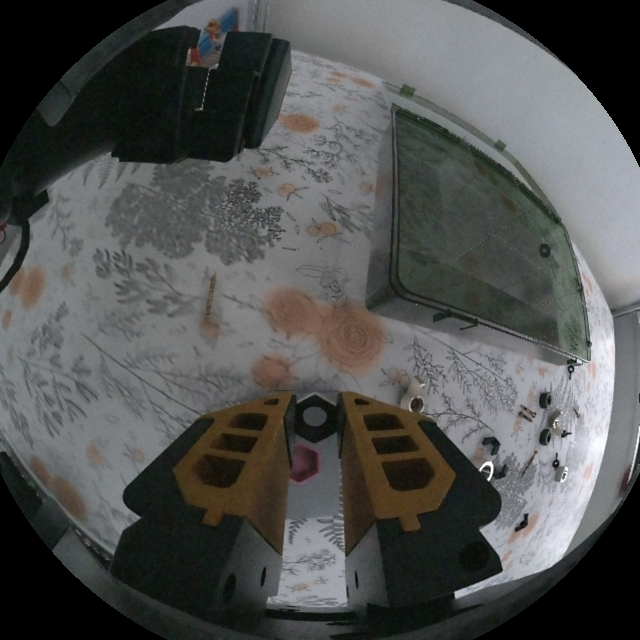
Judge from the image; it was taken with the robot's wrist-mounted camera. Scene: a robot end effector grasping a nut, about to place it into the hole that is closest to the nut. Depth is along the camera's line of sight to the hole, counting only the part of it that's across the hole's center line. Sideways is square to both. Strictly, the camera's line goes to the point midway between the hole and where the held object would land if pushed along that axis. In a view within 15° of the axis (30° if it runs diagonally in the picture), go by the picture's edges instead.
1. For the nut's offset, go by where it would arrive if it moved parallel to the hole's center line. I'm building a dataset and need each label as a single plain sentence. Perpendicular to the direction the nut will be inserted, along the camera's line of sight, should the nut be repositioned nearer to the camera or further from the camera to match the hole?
It should be repositioned further from the camera.

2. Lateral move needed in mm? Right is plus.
-19 mm

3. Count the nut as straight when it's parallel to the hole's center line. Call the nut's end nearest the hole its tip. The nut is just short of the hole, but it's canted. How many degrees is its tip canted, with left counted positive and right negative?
-11.9°
